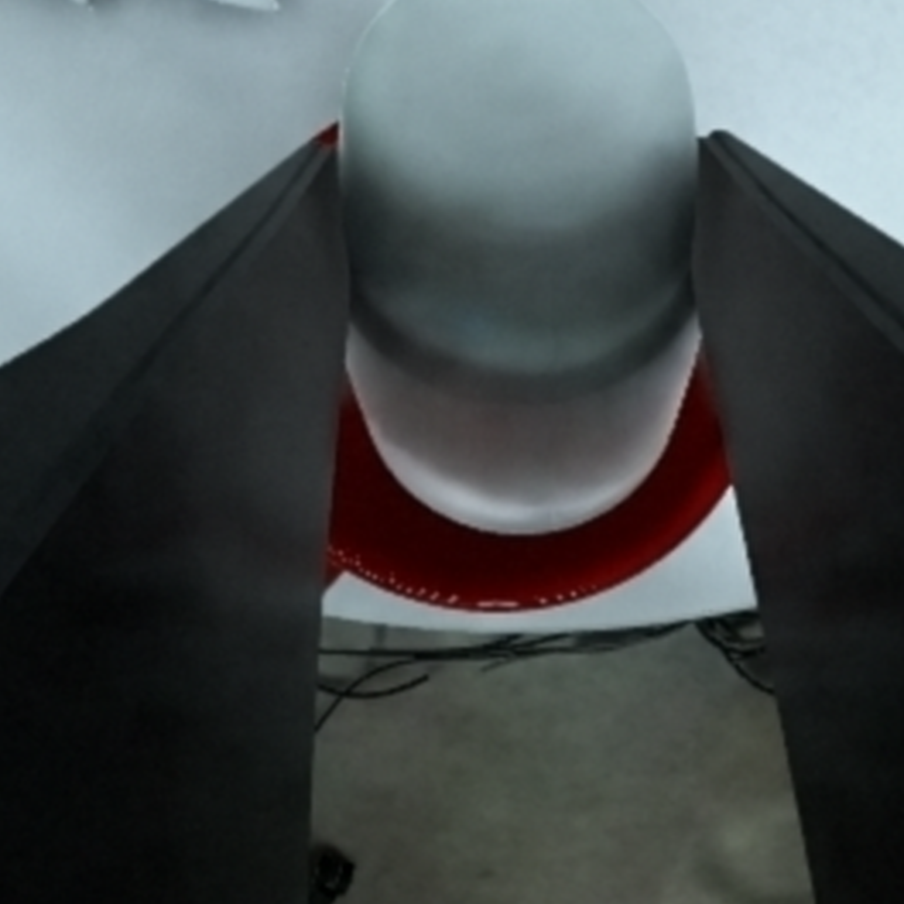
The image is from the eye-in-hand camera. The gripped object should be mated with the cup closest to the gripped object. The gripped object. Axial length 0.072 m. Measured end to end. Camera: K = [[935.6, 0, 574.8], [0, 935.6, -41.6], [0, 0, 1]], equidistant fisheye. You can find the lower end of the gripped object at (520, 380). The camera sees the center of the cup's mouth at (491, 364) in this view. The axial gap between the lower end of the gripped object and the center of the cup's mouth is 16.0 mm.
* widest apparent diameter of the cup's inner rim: 508 px
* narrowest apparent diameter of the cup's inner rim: 477 px
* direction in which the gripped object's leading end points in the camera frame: [-0.06, 0.64, 0.77]
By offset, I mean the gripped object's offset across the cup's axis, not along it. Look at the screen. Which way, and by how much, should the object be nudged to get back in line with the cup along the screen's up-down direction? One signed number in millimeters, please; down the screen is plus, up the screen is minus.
+1.3 mm
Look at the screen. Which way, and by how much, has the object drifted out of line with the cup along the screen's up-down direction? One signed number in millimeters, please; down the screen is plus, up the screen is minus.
-1.3 mm
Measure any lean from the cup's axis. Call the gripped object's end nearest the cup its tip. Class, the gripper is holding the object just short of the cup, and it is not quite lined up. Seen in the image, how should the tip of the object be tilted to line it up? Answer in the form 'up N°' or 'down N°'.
up 28°
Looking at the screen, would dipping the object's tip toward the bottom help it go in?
No
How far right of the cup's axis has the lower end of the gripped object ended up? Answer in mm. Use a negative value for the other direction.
+4.2
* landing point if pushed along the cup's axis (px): (518, 357)
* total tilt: 28 degrees
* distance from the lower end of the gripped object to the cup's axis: 4.4 mm
